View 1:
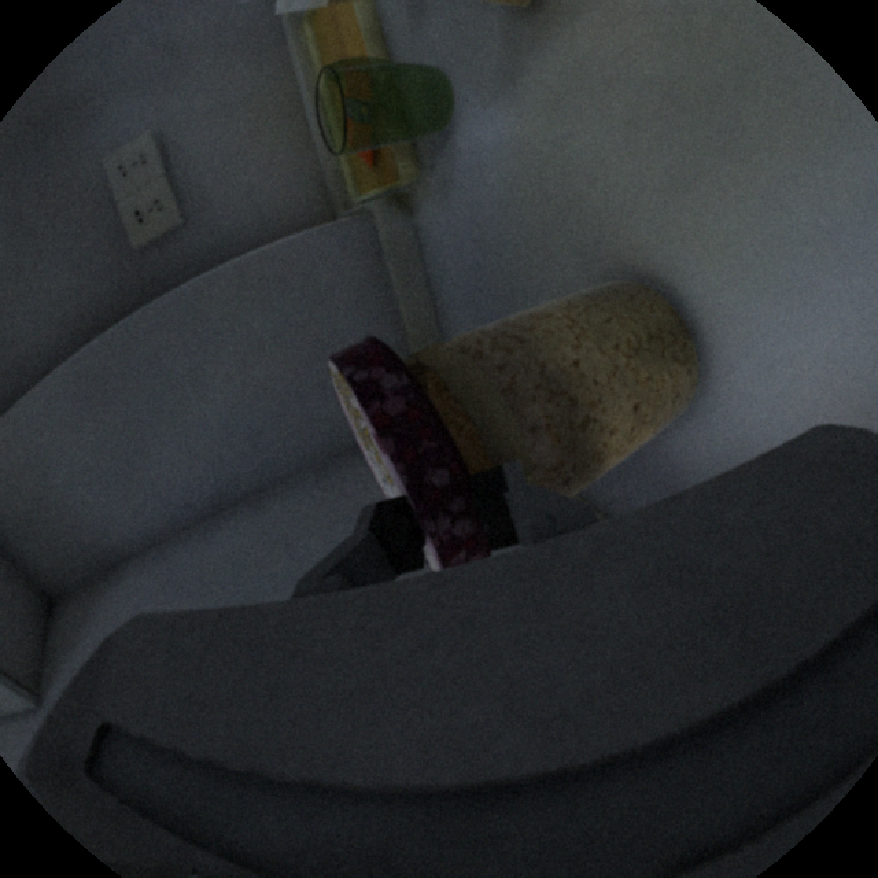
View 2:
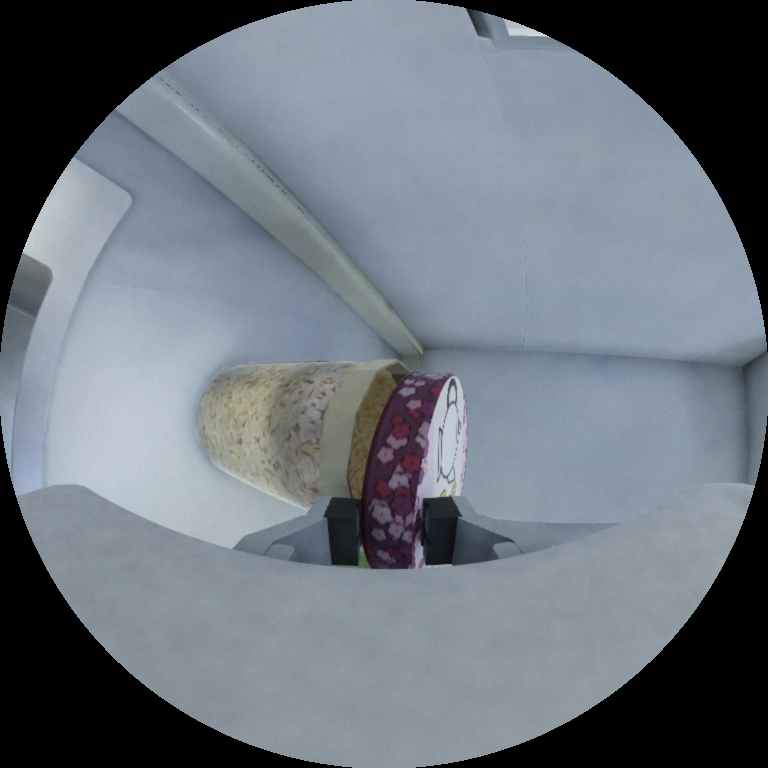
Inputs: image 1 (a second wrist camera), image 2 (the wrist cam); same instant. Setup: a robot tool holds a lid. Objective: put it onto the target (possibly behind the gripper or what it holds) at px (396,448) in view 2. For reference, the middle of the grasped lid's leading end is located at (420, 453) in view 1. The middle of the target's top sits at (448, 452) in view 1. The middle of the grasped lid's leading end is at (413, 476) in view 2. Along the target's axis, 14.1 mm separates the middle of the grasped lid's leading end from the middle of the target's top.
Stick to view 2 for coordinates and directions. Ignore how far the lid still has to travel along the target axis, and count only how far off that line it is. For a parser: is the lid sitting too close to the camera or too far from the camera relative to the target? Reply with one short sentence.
It is too close to the camera.
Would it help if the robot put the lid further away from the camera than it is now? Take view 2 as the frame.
Yes
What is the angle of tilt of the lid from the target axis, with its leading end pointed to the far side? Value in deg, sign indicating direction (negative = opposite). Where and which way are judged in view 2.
+0.7
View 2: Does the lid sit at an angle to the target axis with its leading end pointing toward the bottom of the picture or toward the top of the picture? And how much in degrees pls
Down, 0.5°
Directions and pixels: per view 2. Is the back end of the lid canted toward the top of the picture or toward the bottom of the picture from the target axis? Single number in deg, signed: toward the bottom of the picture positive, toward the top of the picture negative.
-0.5
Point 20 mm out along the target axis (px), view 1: (409, 473)
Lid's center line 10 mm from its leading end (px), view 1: (399, 464)
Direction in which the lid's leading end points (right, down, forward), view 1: [0.86, -0.45, 0.26]
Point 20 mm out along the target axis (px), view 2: (431, 453)
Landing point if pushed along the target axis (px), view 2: (387, 471)
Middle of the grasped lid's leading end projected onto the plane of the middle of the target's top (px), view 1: (449, 438)
